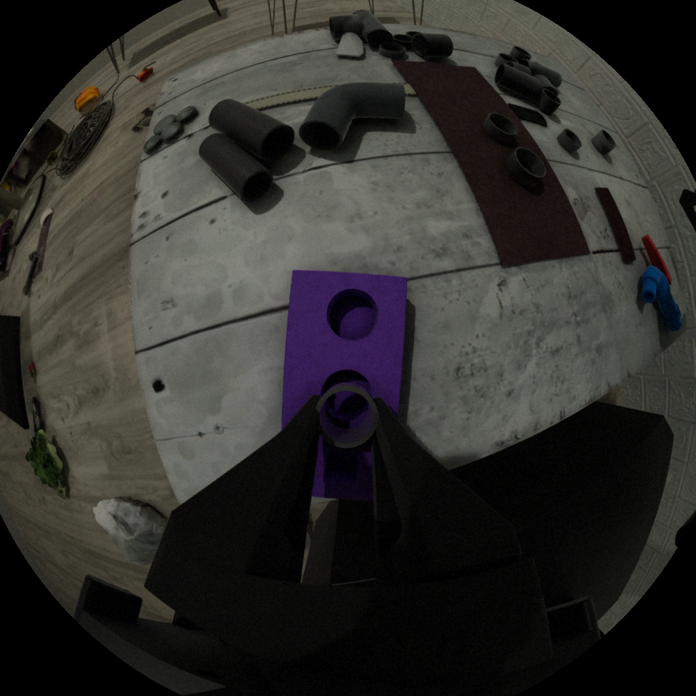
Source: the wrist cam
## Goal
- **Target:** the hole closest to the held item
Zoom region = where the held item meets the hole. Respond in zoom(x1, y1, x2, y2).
zoom(290, 330, 420, 460)
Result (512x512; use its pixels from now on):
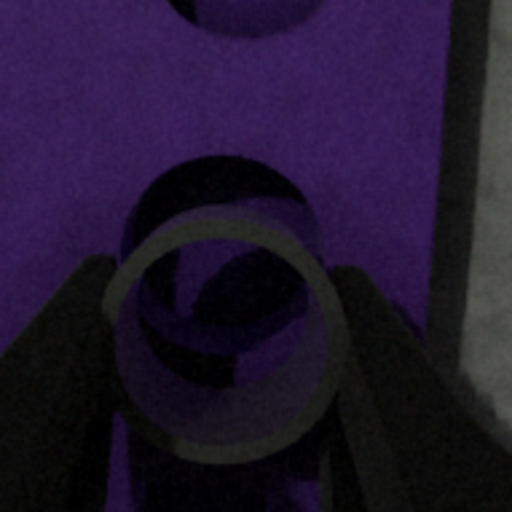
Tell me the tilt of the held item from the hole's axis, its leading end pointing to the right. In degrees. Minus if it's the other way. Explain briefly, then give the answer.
Leading end at [222, 305]
20 mm back along its center line: [221, 336]
If it were straight, that would be at [217, 350]
The difference has a component of 3.6 px to the right
At about 10.6 px/mm, that's 3.6 / 10.6 = 0.3 mm
Its rear end leans asin(0.3 / 20) = 1° that way, so its leading end points to the left
Answer: -1
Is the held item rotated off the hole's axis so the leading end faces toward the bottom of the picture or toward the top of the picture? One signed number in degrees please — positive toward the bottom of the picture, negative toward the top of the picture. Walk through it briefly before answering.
Leading end at [222, 305]
20 mm back along its center line: [221, 336]
If it were straight, that would be at [217, 350]
The difference has a component of 13.8 px toward the top of the picture
At about 10.15 px/mm, that's 13.8 / 10.15 = 1.4 mm
Its rear end leans asin(1.4 / 20) = 4° that way, so its leading end points toward the bottom of the picture
Answer: 4
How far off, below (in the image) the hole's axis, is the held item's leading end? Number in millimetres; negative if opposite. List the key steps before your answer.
Leading end at [222, 305], hole at [221, 256]
Gap along the axis ≈ 3.2 mm
Pushed straight in, it lands at [223, 299]
Its miss has a component of 42.6 px toward the bottom of the picture
Scale that way ≈ 8.42 px/mm
Offset = 42.6 / 8.42 = 5.1 mm
Answer: 5.1
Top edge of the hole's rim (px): [221, 154]
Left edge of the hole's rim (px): [119, 255]
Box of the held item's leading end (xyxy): [121, 205, 323, 402]
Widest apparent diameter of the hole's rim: 204 px
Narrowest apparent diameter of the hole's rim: 199 px
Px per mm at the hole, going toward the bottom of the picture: 8.5
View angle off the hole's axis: 10°
